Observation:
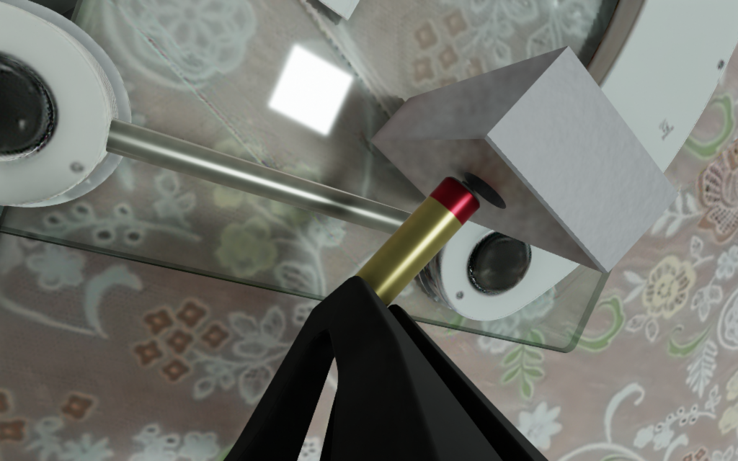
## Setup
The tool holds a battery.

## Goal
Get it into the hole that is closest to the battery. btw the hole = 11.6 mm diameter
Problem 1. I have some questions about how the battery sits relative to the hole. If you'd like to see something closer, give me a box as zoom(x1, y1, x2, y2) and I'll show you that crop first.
zoom(350, 90, 550, 290)
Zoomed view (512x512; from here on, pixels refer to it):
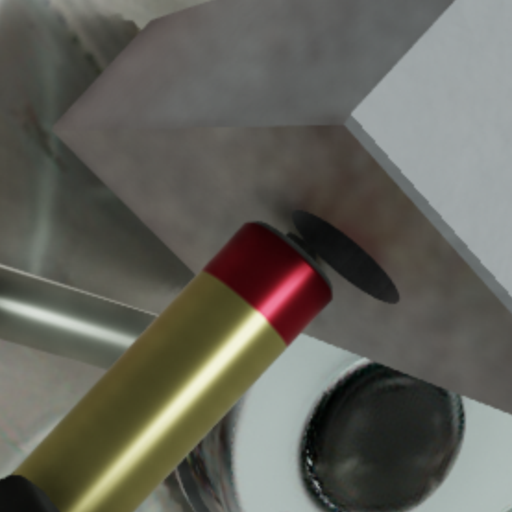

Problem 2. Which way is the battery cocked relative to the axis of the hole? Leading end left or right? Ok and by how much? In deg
0°

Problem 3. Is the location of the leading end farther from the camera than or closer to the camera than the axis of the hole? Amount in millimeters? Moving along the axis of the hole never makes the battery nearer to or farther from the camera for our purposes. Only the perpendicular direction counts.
Farther, 4 mm

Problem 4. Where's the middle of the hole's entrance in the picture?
(344, 257)

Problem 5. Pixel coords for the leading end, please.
(302, 245)

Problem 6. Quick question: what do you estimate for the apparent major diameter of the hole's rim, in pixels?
138 px

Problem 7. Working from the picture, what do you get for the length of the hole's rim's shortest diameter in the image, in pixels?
34 px

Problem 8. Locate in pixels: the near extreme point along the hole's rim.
(357, 244)

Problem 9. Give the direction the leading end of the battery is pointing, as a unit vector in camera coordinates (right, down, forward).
[0.68, -0.73, -0.01]

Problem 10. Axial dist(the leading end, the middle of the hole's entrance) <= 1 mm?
Yes

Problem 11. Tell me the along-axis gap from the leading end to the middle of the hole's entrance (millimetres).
1 mm

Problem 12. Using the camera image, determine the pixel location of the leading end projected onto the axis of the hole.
(340, 261)

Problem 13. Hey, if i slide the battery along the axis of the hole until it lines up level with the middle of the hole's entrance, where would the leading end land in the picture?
(306, 241)
